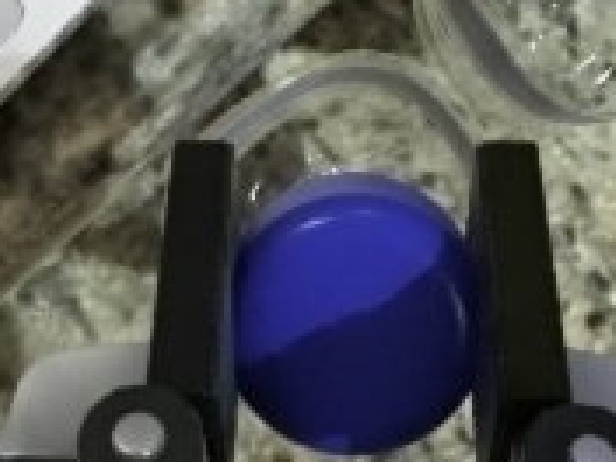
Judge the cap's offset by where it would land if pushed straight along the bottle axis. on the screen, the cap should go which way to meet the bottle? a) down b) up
b

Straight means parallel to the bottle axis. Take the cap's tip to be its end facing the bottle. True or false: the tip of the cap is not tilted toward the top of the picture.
False

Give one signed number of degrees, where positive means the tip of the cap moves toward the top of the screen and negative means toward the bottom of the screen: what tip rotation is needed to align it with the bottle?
-8

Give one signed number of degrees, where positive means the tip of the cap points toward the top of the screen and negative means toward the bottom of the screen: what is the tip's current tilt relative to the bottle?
8
